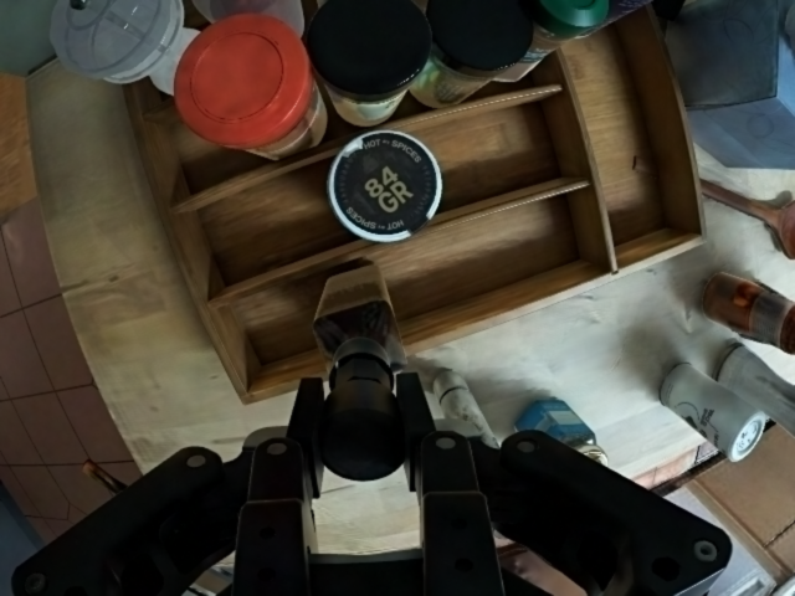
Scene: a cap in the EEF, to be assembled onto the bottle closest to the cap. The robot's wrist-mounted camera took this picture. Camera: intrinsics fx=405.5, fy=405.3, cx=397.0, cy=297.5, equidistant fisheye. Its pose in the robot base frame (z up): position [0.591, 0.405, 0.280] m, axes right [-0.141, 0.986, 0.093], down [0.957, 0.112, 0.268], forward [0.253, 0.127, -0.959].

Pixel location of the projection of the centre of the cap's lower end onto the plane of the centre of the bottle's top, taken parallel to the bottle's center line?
(361, 398)

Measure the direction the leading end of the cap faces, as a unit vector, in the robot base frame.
[-0.01, 0.00, -1.00]

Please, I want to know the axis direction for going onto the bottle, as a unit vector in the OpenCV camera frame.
[-0.09, -0.27, 0.96]

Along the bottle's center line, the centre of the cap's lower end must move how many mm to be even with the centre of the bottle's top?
9.7 mm

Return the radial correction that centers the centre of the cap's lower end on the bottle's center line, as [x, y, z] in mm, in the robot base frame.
[1.5, 0.4, 0.0]

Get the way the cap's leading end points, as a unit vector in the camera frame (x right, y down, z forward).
[-0.09, -0.27, 0.96]

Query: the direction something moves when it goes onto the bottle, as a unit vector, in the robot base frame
[0.00, 0.00, -1.00]

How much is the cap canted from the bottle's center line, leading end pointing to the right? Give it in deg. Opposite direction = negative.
0

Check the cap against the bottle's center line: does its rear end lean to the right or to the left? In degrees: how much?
0°

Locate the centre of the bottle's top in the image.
(362, 402)

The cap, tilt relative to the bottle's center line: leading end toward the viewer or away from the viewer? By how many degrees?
0°

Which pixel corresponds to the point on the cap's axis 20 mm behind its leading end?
(362, 449)

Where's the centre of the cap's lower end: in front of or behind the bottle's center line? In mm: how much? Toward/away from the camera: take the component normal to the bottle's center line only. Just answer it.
in front, 1.6 mm

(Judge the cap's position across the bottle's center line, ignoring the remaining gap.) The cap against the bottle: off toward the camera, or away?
toward the camera

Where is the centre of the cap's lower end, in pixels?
(361, 413)

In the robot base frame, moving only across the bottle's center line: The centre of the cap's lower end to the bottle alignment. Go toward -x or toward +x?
+x
